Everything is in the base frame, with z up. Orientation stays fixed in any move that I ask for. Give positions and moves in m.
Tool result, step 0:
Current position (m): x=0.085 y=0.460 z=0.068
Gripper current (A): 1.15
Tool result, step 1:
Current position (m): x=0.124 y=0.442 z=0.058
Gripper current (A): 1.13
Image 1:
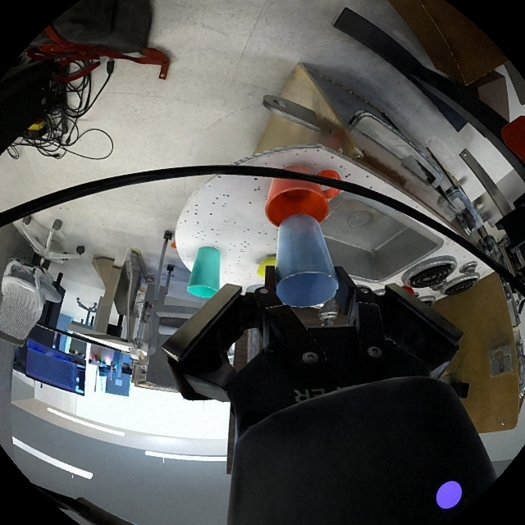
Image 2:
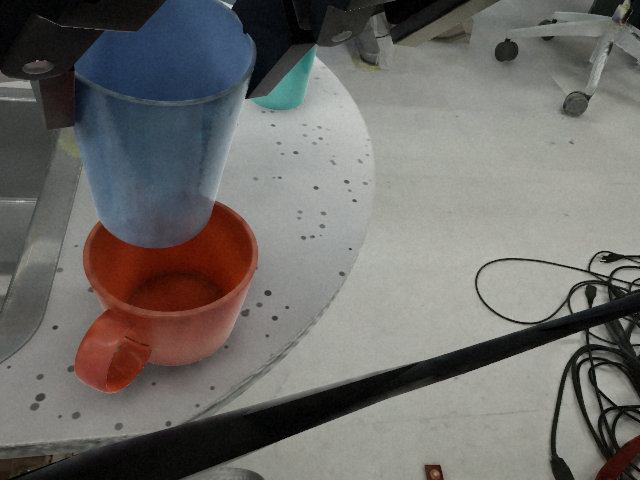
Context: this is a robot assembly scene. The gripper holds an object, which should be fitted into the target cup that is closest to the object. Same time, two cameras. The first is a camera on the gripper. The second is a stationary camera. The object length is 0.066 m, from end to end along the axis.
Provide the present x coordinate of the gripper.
0.124 m

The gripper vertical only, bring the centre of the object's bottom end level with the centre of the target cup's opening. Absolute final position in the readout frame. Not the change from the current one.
x=0.124 y=0.442 z=0.046

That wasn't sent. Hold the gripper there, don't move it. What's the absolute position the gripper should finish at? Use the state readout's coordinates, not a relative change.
x=0.124 y=0.442 z=0.058
